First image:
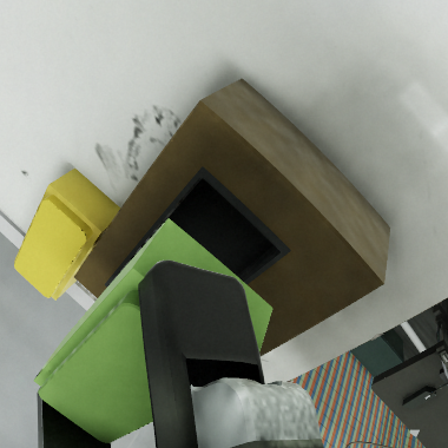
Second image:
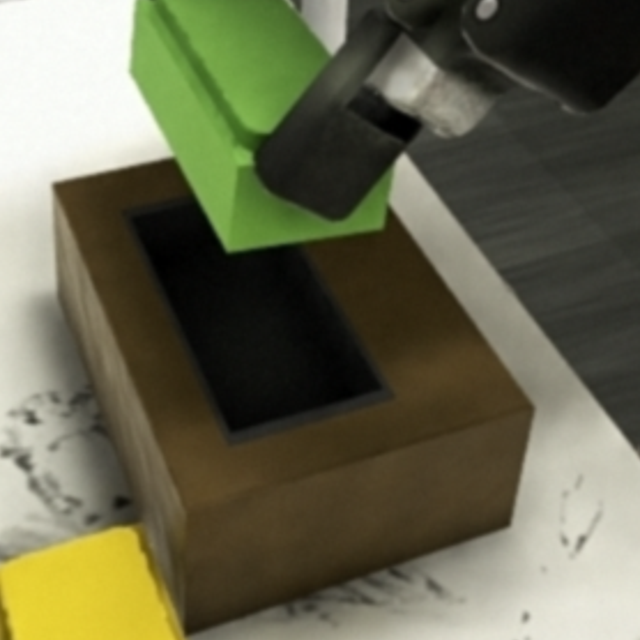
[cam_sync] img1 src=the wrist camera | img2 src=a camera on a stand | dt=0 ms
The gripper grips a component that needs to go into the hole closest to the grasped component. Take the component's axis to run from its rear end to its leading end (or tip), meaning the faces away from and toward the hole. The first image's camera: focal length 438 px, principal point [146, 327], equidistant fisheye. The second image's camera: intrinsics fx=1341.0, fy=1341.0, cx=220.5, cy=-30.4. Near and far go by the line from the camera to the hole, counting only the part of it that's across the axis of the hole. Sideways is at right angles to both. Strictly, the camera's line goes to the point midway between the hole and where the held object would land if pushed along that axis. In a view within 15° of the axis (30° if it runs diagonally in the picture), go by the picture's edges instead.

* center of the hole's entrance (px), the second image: [247, 297]
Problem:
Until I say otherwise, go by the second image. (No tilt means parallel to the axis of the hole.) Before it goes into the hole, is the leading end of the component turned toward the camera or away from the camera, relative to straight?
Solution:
toward
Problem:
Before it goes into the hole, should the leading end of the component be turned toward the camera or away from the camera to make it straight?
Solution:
away
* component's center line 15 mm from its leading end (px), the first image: [128, 364]
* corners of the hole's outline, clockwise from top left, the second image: [129, 217], [261, 187], [383, 389], [230, 433]
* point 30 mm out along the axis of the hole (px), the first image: [140, 323]
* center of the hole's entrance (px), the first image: [183, 269]
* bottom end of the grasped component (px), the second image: [246, 144]
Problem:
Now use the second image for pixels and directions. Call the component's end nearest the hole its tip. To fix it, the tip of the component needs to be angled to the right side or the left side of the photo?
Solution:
It needs to be angled to the right side.
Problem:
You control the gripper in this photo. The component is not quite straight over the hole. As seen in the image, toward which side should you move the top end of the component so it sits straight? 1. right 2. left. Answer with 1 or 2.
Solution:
2
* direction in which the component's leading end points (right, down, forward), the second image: [-0.10, 0.89, 0.45]
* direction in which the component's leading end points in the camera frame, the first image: [0.39, -0.67, 0.64]
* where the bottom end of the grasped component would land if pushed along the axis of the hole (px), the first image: [201, 260]
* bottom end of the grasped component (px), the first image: [150, 325]
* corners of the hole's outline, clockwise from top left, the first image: [200, 176], [281, 252], [170, 338], [110, 283]
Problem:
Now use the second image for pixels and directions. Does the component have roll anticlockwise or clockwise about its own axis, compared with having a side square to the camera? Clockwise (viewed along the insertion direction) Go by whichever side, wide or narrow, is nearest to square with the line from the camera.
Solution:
anticlockwise
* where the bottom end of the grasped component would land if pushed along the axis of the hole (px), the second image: [240, 269]
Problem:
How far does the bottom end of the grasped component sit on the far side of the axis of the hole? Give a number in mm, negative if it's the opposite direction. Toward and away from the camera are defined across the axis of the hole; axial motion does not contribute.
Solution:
8.4
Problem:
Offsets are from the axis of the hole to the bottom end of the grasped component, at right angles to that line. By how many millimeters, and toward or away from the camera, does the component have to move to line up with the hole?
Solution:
8.4 mm toward the camera.
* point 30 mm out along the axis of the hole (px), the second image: [252, 188]
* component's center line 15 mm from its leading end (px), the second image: [254, 82]
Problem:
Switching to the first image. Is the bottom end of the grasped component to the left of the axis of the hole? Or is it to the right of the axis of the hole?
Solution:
right
